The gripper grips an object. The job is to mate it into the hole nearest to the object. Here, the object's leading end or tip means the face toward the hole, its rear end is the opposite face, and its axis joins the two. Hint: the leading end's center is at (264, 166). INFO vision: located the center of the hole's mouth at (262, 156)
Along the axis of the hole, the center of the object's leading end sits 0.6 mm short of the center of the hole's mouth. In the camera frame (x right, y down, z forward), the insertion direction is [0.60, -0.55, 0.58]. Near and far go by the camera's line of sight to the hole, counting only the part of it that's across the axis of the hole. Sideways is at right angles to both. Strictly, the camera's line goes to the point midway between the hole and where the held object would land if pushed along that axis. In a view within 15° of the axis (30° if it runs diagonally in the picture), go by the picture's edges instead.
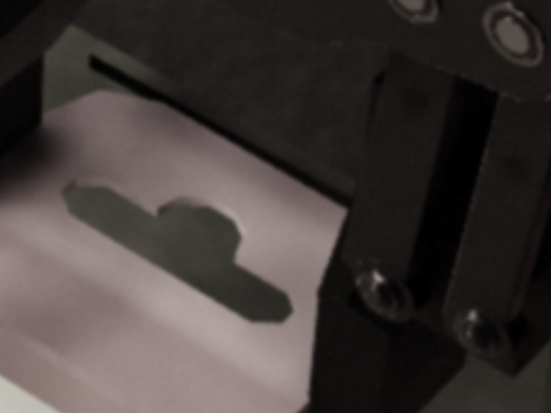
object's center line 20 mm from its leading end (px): (136, 295)
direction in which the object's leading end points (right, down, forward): [0.61, -0.57, 0.55]
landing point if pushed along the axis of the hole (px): (268, 162)
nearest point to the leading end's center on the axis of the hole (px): (258, 160)
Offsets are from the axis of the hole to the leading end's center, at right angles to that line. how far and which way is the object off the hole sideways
1 mm right
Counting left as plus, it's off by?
-1 mm
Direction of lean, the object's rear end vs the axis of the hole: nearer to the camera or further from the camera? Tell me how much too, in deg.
2.0° further
